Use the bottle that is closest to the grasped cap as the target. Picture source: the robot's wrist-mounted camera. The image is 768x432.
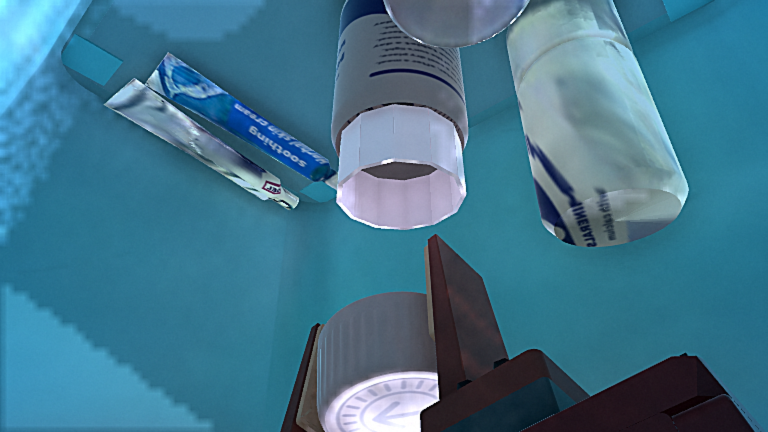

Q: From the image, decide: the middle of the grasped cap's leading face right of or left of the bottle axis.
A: left

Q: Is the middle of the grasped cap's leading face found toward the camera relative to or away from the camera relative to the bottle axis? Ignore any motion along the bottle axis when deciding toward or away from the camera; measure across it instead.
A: away

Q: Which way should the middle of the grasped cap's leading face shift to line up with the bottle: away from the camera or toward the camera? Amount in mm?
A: toward, 22 mm

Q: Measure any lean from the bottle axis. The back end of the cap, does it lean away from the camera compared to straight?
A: No

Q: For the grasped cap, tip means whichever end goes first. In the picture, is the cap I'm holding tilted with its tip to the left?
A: Yes

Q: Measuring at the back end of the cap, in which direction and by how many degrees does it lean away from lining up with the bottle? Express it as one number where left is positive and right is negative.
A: -6°

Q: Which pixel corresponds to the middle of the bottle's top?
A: [400, 198]

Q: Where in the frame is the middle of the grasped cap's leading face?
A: [393, 342]

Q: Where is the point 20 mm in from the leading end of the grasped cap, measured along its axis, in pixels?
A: [401, 402]

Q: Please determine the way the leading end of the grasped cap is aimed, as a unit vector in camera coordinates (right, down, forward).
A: [-0.09, -0.61, 0.78]

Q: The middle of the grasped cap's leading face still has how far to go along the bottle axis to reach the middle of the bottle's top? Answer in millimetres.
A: 39 mm

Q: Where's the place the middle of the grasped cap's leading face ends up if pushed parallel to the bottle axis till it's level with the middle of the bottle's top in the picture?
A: [392, 232]

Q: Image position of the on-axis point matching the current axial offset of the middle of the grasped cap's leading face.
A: [402, 319]

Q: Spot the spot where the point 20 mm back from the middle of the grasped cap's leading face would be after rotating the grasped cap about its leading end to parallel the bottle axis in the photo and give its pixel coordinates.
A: [393, 411]

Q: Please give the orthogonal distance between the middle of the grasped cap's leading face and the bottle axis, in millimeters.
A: 22 mm
